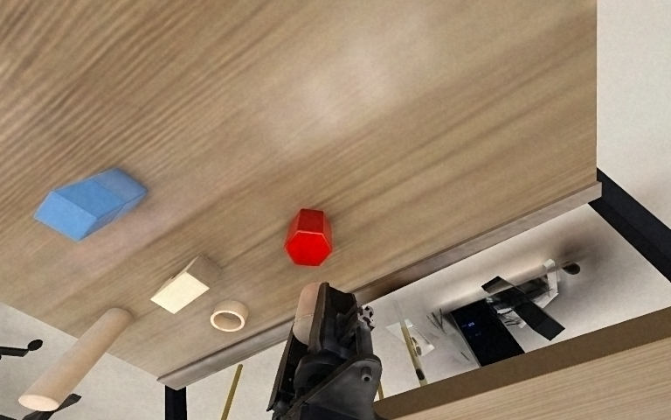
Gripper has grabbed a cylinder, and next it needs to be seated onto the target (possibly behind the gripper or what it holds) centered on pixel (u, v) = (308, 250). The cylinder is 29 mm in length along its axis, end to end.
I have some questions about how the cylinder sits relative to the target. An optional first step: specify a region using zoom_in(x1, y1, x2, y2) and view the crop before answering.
zoom_in(260, 170, 400, 310)
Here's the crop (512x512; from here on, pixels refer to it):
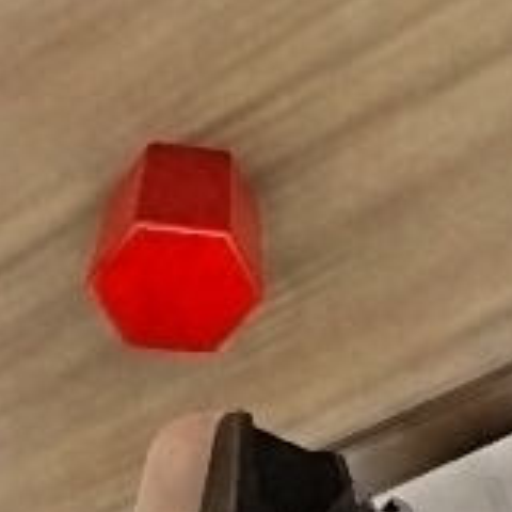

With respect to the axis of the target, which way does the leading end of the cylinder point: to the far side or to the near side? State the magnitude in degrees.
4.0 degrees to the far side

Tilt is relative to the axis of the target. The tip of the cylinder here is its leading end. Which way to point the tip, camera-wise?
Toward the camera.

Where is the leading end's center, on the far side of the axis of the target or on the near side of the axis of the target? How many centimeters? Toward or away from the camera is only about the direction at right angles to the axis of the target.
1.48 cm to the far side

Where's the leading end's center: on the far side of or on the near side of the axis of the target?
Far side

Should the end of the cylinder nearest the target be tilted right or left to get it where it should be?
left

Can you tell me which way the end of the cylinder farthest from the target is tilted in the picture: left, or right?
Left

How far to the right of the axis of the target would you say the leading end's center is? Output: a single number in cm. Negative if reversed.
1.14

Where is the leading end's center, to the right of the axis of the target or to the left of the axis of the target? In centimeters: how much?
1.14 cm right

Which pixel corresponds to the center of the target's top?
[176, 293]

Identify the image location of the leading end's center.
[217, 463]

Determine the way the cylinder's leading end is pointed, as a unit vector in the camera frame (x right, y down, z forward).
[0.03, -0.40, 0.92]

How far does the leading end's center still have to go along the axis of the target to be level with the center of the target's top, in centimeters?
3.62 cm

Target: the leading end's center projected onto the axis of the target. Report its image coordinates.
[163, 409]

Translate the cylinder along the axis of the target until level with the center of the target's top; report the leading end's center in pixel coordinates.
[220, 343]

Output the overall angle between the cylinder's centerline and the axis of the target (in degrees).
6.0
